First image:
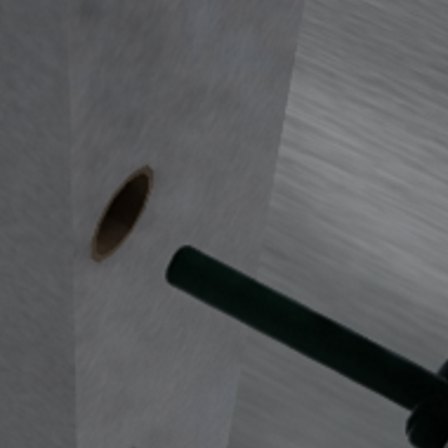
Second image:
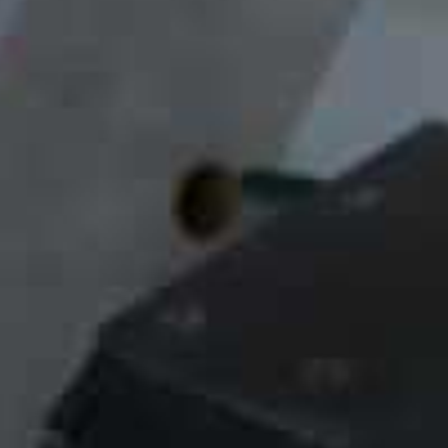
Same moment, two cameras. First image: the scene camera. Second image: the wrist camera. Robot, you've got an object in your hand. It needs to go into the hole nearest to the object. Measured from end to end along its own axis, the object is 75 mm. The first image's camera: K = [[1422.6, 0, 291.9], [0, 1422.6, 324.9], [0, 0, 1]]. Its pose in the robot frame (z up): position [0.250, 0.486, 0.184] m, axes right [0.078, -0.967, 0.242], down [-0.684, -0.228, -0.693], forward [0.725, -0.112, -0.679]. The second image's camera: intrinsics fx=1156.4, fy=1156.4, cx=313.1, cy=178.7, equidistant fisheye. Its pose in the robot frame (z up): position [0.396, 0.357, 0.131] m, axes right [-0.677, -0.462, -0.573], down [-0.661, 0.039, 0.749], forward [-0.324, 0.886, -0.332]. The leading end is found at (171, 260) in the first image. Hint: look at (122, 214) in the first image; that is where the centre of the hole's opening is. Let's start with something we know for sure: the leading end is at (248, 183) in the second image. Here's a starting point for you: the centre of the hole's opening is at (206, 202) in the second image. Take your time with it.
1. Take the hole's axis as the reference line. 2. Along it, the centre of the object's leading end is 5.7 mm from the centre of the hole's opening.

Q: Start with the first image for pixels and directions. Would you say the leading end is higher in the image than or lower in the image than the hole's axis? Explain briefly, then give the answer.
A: Leading end at (171, 260), hole at (122, 214)
Gap along the axis ≈ 5.7 mm
Pushed straight in, it lands at (124, 234)
Its miss has a component of 16.7 px toward the bottom of the picture
Scale that way ≈ 10.08 px/mm
Offset = 16.7 / 10.08 = 1.7 mm
Final answer: Lower

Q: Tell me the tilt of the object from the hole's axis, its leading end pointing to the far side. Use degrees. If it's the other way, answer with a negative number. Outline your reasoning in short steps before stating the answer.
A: If it were straight, the object would be seen about 74° from end-on
It's seen about 78° from end-on
Its tail end leans 78 - 74 = 4° to the far side, so its leading end points to the near side
Final answer: -4

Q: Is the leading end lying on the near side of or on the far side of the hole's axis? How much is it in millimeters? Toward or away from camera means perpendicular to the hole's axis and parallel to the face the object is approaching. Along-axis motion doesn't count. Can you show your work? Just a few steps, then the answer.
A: The first image: leading end at (171, 260), hole at (122, 214)
The second image: leading end at (248, 183), hole at (206, 202)
Let g be the gap along the axis, d the offset away from the first image's camera, and s the offset downward in the first image
s ≈ 1.7 mm
In the first image it looks 6.5 mm out along the axis: 0.95 g + 0.32 d = 6.5
In the second image it looks -3.8 mm across the axis (down is positive): -0.92 d - 0.4 s = -3.8
Solving: g = 5.7 mm, d = 3.4 mm
Final answer: Far side, 3.4 mm

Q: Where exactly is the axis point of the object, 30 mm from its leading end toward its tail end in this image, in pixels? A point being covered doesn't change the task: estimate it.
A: (435, 409)

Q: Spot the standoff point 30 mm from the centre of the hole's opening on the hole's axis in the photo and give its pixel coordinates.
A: (389, 361)

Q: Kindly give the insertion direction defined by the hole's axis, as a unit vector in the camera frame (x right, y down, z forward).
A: [-0.86, -0.48, 0.18]

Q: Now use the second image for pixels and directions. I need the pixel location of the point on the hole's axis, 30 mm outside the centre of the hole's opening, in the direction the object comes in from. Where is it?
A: (384, 269)

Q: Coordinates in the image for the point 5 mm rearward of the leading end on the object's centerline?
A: (276, 190)

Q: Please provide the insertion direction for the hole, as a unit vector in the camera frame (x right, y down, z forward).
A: [-0.69, -0.22, 0.69]

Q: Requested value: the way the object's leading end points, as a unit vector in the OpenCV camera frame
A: [-0.70, -0.15, 0.70]

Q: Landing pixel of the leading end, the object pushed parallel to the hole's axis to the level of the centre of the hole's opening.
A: (218, 173)
